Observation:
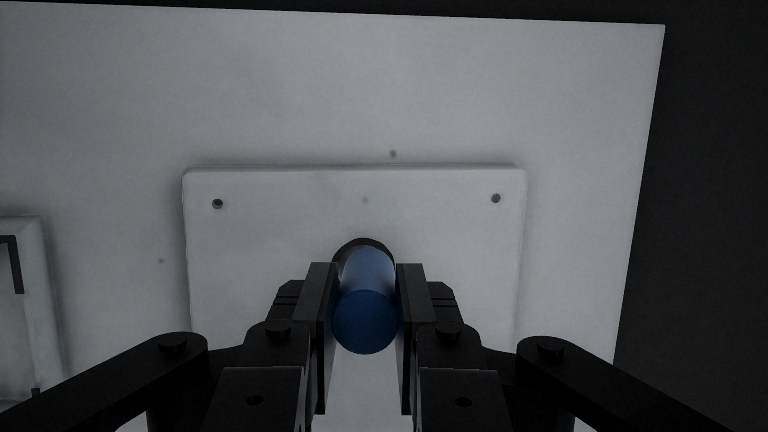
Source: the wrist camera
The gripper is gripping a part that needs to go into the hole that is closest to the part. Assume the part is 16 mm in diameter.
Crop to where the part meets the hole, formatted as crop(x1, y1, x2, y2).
crop(210, 130, 460, 380)
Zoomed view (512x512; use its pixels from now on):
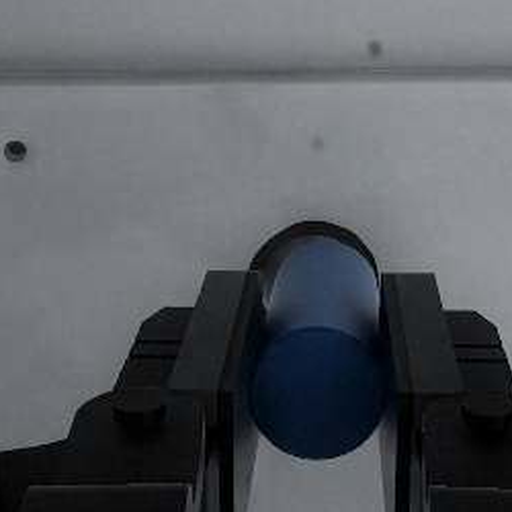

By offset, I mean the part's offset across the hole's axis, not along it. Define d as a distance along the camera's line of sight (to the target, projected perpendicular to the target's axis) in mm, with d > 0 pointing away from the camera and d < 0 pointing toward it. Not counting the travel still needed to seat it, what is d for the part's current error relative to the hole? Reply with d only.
-3

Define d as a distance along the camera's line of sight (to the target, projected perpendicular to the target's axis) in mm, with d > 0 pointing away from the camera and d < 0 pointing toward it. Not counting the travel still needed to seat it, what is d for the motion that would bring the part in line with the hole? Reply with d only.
3

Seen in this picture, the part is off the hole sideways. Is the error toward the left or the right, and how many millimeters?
Toward the right, 2 mm

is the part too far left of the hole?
no

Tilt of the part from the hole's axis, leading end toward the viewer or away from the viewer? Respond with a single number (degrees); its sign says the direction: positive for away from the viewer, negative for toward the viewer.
11

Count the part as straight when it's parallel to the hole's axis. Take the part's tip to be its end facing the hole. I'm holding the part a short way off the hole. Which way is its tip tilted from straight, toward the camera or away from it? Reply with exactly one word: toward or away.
away
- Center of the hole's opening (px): (312, 285)
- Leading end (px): (325, 290)
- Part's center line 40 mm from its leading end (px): (319, 369)
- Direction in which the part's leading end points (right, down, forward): [0.00, -0.15, 0.99]
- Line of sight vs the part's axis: 14 degrees
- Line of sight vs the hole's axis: 23 degrees
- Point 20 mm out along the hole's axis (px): (331, 335)
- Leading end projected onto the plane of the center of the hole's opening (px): (316, 267)
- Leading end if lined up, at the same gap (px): (321, 308)
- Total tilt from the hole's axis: 13 degrees
